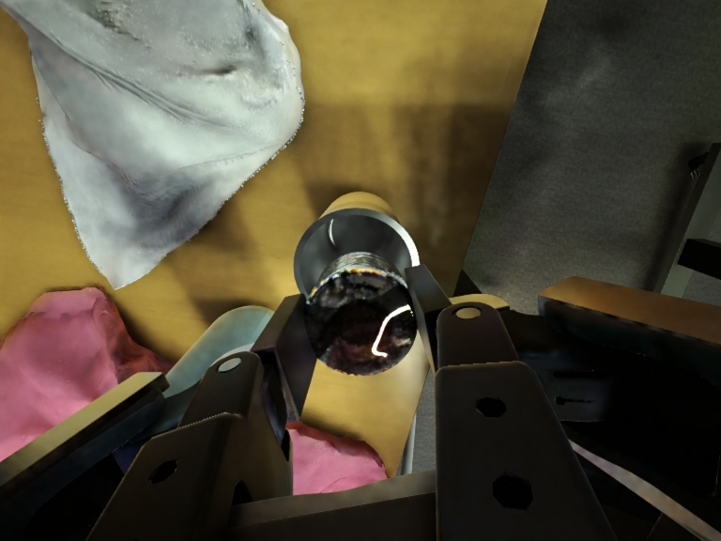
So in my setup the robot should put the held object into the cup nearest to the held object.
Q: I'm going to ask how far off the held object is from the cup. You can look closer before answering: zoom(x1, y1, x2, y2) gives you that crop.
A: zoom(260, 160, 490, 390)
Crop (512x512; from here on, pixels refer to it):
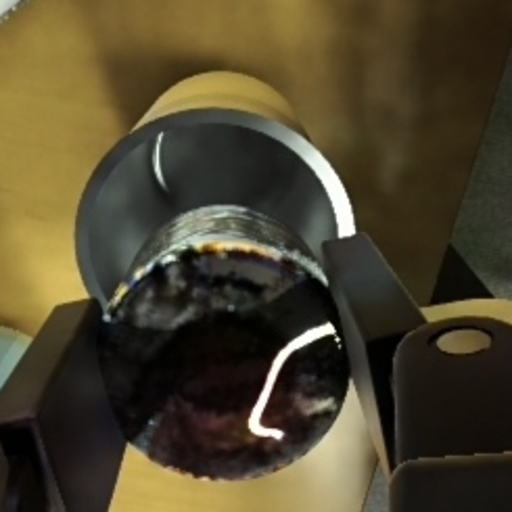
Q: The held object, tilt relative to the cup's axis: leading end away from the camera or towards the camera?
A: Away
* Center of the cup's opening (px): (214, 247)
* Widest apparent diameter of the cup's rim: 250 px
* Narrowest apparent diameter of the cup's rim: 231 px
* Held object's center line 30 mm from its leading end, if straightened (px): (222, 394)
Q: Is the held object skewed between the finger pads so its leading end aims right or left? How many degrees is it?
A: Left, 1°
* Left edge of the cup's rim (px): (88, 240)
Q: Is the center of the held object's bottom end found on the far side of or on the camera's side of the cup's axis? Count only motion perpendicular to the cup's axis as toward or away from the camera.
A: Far side
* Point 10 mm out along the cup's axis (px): (212, 265)
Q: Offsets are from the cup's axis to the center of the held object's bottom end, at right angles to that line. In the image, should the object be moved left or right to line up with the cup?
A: Left
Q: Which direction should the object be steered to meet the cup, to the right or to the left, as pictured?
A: It should be steered to the left.
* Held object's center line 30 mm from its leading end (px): (225, 373)
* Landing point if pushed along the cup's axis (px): (226, 268)
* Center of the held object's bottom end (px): (225, 303)
